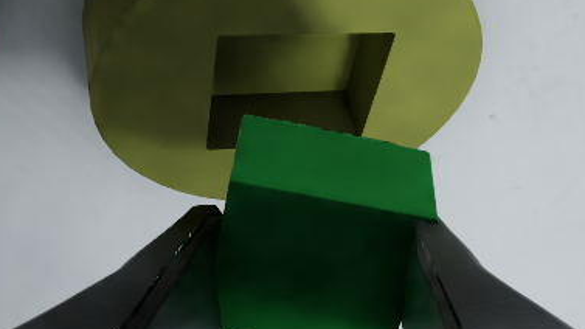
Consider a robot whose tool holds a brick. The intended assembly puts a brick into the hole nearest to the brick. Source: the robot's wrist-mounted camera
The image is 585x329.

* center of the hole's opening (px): (296, 94)
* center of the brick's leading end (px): (320, 190)
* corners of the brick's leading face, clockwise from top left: (259, 114), (410, 145), (373, 257), (236, 233)
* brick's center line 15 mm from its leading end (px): (317, 243)
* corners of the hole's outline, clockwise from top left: (217, 35), (396, 32), (360, 140), (205, 150)
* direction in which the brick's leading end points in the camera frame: [-0.04, -0.61, 0.79]
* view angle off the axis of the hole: 51 degrees
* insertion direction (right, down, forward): [-0.26, -0.83, 0.49]
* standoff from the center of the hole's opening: 22.7 mm
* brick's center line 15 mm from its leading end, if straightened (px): (338, 261)
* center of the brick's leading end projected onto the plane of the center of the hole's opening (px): (295, 94)
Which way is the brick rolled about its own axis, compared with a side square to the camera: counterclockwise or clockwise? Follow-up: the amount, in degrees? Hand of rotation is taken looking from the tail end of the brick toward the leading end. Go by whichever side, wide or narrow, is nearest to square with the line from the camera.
9 degrees clockwise
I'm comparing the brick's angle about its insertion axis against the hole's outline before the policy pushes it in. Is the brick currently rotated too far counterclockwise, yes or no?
No.
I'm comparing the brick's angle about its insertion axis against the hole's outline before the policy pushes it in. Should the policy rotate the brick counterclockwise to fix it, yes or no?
Yes.
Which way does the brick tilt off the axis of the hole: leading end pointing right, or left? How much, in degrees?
10 degrees right
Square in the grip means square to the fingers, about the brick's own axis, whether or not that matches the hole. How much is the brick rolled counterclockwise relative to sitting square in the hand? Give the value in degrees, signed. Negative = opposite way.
-13
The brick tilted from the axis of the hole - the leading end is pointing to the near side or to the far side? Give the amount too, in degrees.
23 degrees to the far side
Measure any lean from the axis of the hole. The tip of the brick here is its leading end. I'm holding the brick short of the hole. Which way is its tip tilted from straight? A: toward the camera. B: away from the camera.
B
